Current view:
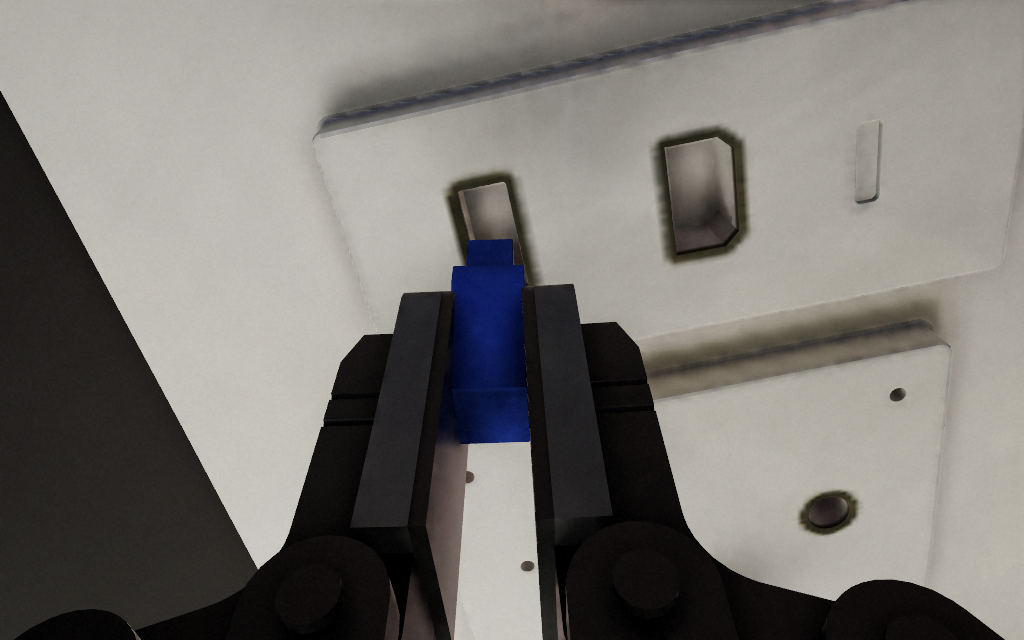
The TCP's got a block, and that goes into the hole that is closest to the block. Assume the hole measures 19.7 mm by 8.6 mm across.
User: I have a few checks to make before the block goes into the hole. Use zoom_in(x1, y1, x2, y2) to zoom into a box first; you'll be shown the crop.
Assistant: zoom_in(290, 110, 710, 530)
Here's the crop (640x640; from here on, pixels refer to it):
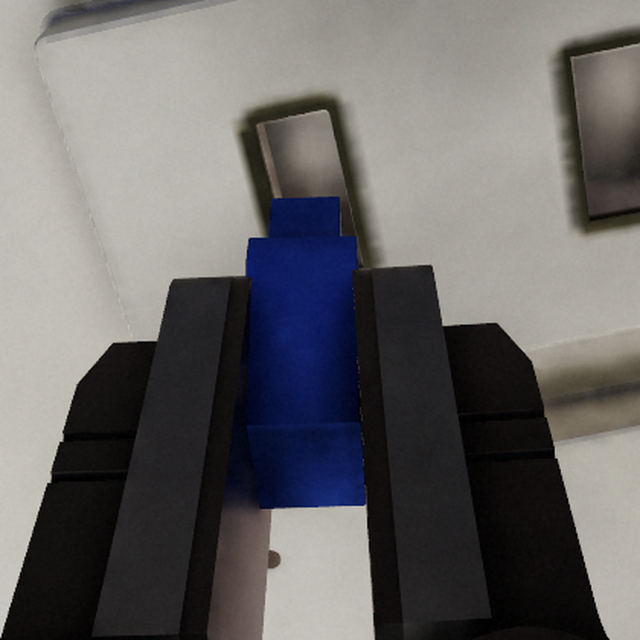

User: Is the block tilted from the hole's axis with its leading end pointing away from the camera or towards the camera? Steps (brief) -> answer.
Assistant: If it were straight, the block would be seen about 25° from end-on
It's seen about 36° from end-on
Its tail end leans 36 - 25 = 11° away from the camera, so its leading end points towards the camera
Answer: towards

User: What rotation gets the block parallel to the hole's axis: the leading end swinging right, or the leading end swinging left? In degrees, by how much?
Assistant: left, 2 degrees

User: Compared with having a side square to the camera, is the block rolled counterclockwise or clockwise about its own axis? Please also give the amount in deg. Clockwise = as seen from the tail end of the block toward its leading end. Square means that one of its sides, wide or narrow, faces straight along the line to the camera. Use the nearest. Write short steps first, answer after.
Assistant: Across its leading end, its midline runs from (280, 275) to (345, 272)
Square to the camera, that would run from (280, 273) to (345, 274)
So it's rolled about 6° counterclockwise
Answer: counterclockwise, 6 degrees

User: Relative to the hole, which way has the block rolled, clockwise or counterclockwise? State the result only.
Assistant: clockwise
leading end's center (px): (312, 273)
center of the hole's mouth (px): (311, 199)
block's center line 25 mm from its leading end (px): (308, 457)
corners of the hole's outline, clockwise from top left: (255, 125), (330, 110), (363, 267), (293, 281)
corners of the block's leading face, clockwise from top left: (271, 198), (339, 194), (349, 342), (288, 345)
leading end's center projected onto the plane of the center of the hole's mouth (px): (309, 198)
